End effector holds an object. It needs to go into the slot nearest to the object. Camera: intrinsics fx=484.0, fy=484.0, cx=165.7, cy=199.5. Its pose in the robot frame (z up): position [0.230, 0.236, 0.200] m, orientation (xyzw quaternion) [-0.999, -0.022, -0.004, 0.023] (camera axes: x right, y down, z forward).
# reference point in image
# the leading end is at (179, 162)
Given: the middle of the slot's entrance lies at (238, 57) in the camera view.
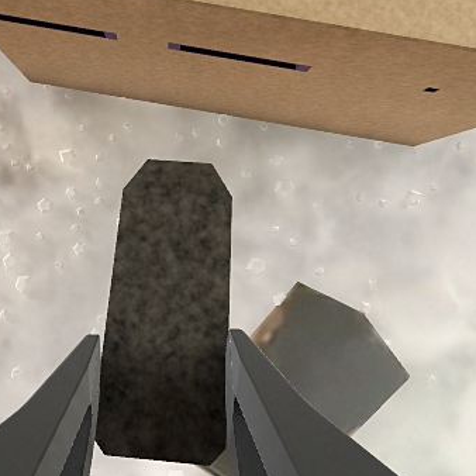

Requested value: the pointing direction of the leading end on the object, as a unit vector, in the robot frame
[0.04, 0.99, -0.10]
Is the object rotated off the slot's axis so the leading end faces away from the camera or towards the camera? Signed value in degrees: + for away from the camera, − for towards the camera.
5
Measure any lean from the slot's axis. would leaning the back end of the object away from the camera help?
yes
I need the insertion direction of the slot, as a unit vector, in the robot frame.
[0.12, 0.99, 0.00]
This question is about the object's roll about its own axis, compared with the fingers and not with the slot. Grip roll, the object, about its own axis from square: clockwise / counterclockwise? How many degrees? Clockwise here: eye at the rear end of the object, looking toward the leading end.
3° counterclockwise
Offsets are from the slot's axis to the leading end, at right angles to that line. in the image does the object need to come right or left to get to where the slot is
right
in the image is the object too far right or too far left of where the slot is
too far left
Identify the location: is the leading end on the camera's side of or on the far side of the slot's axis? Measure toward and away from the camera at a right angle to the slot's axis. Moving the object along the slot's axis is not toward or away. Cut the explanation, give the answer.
Camera's side
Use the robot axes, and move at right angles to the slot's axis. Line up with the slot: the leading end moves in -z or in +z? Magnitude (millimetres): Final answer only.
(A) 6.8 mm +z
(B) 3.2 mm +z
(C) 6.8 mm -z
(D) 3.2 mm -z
D
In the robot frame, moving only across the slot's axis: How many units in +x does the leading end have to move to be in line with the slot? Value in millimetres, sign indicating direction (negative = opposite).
10.6
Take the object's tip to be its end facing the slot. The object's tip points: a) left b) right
a
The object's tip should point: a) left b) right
b
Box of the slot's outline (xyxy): [179, 44, 299, 69]
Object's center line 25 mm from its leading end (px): (172, 262)
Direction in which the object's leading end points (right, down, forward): [0.08, -0.99, 0.14]
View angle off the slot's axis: 70°
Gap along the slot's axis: 29.9 mm
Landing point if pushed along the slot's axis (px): (199, 46)
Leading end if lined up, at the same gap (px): (220, 170)
